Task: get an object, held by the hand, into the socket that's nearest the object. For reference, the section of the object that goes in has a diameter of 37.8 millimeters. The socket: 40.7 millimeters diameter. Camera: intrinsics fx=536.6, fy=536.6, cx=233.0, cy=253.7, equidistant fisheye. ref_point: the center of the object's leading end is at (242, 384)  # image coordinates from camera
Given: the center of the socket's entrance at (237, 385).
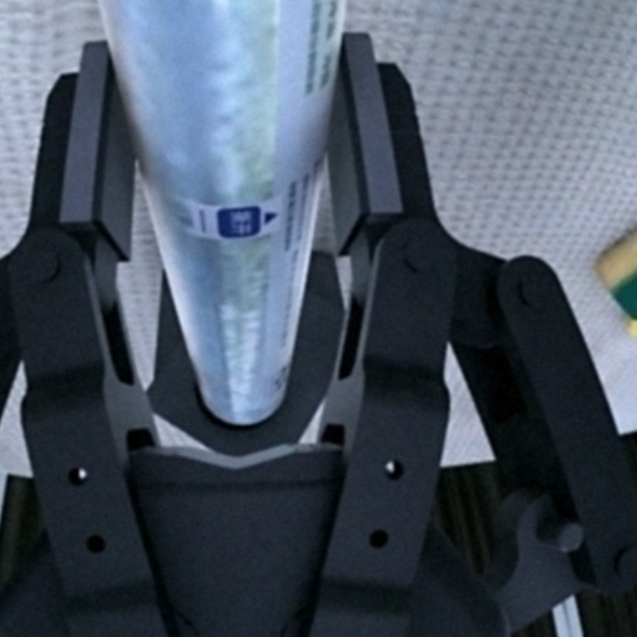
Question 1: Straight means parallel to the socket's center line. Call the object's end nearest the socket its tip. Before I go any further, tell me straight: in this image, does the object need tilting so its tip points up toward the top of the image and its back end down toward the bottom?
Yes

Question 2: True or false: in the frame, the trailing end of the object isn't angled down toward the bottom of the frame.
True

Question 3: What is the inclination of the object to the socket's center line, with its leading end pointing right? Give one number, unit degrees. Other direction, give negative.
2

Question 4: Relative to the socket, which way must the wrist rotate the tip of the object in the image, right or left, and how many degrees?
Left, 2 degrees

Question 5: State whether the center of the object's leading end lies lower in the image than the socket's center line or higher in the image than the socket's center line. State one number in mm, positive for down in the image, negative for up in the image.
-0.1

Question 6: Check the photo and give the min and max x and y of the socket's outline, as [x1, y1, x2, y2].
[192, 342, 283, 430]

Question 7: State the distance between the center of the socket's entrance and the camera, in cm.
24.2 cm

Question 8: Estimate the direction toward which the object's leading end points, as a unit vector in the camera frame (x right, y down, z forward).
[0.03, 0.53, 0.85]

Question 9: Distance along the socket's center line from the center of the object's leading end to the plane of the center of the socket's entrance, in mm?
Hard to tell from nearly end-on: about 0 to 15 mm. A look from the side would help.

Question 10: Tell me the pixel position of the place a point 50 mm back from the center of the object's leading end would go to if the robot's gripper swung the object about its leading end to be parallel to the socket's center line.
(244, 361)

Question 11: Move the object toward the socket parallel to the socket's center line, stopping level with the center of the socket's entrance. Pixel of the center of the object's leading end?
(242, 385)
